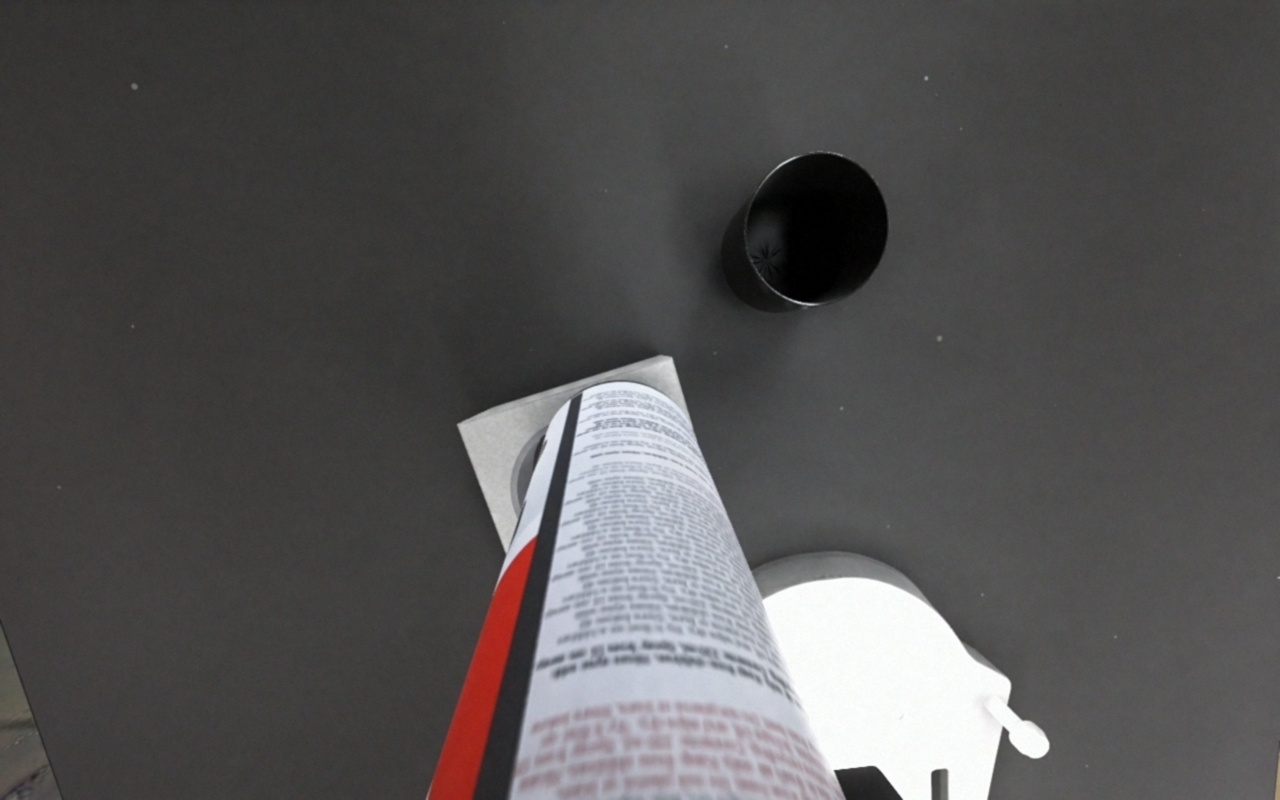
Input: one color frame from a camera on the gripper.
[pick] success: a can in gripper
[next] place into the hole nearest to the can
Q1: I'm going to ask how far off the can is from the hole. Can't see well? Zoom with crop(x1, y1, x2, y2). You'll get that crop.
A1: crop(300, 150, 950, 800)
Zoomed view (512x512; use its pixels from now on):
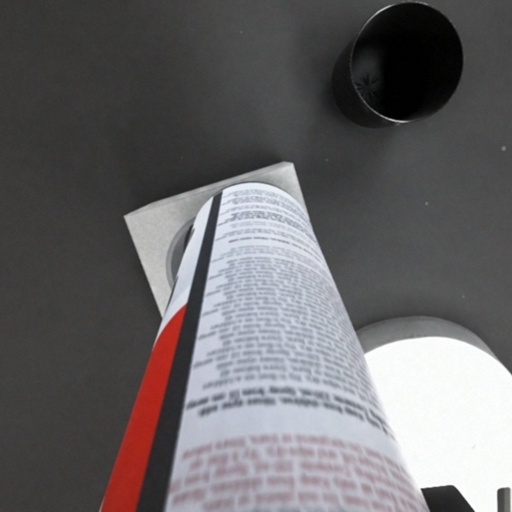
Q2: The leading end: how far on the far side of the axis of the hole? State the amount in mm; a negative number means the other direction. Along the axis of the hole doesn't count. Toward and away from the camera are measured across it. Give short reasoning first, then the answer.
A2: Leading end at [252, 234], hole at [225, 267]
Gap along the axis ≈ 10.5 mm
Pushed straight in, it lands at [252, 228]
Its miss has a component of 41.4 px towards the camera
Scale that way ≈ 1.97 px/mm
Offset = 41.4 / 1.97 = 21.0 mm
Final answer: -21.0
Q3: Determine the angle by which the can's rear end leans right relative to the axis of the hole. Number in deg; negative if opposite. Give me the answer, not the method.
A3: 3
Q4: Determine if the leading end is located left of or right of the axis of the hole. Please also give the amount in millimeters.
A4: 10.2 mm right
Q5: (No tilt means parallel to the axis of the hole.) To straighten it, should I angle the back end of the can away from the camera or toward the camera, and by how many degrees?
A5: Toward the camera, 14 degrees
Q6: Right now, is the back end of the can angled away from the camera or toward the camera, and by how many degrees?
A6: Away from the camera, 14 degrees
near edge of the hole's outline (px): [233, 214]
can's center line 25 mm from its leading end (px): [253, 264]
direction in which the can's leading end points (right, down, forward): [-0.06, -0.37, 0.93]
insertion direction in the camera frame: [-0.05, -0.13, 0.99]
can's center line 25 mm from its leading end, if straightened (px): [251, 249]
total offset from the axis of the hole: 23.4 mm
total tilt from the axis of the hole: 15°
